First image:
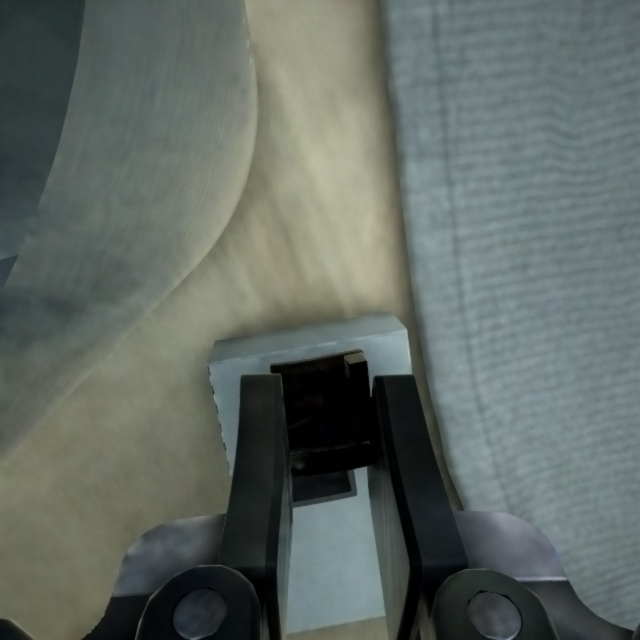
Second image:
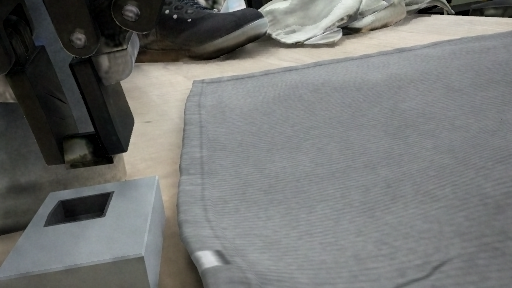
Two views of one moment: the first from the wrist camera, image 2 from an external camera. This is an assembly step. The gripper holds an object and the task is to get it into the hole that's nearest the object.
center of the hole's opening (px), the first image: (301, 453)
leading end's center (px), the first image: (320, 408)
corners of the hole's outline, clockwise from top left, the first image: (248, 413), (337, 397), (351, 491), (266, 507)
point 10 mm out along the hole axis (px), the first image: (303, 477)
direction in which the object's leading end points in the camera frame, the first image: [-0.10, -0.23, 0.97]
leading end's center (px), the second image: (94, 158)
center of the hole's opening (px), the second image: (79, 208)
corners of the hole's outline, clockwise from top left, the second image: (59, 201), (111, 192), (102, 216), (44, 225)
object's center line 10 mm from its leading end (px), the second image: (89, 132)
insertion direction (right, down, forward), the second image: [0.13, 0.95, 0.28]
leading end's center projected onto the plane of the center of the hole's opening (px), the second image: (101, 190)
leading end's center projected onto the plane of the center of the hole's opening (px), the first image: (315, 384)

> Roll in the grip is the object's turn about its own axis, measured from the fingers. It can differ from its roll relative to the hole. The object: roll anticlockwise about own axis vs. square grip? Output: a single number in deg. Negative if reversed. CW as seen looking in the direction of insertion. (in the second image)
6

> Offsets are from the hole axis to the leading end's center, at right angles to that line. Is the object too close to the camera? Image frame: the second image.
No.

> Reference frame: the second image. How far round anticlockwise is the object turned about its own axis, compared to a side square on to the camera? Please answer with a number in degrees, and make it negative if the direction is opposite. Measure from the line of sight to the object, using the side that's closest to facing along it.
-14

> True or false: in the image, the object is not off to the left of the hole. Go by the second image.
True

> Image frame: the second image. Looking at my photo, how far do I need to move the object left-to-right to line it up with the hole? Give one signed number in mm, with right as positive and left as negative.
-8.8 mm

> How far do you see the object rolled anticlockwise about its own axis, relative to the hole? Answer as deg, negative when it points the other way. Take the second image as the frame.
-2
